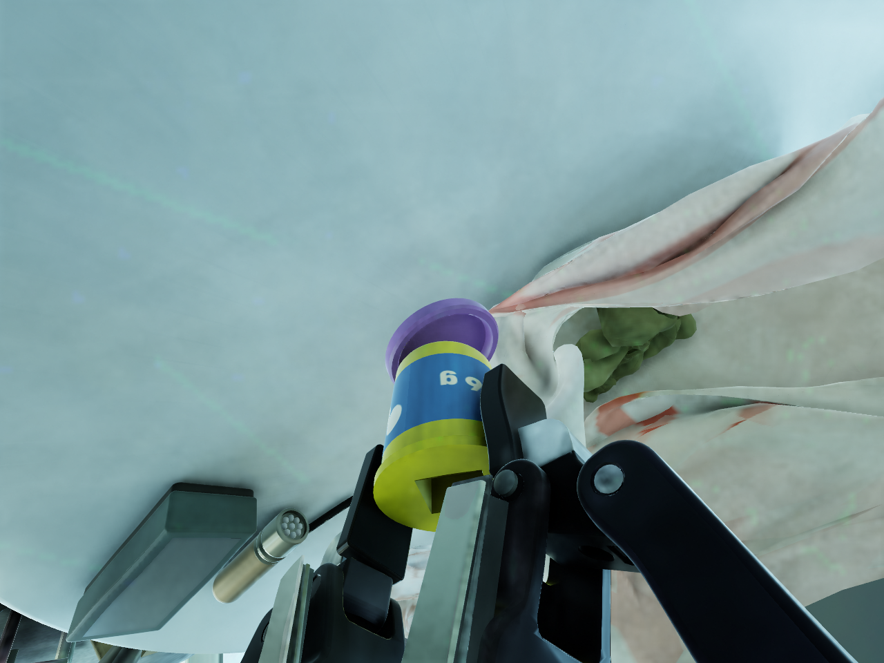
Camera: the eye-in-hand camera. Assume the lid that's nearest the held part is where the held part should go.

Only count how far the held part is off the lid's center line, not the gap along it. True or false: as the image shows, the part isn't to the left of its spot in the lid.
False
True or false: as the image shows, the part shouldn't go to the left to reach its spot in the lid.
True
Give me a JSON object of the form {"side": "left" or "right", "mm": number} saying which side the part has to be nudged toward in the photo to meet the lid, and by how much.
{"side": "right", "mm": 5.2}
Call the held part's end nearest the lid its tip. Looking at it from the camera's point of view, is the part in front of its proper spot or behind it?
front
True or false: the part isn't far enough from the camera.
True
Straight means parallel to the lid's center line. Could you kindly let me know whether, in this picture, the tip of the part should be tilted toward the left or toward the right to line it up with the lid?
The tip should be tilted toward the left.
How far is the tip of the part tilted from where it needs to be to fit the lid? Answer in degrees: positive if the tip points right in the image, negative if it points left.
+18°
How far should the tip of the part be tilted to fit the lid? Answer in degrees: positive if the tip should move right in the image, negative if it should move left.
-18°
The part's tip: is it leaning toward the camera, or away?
away
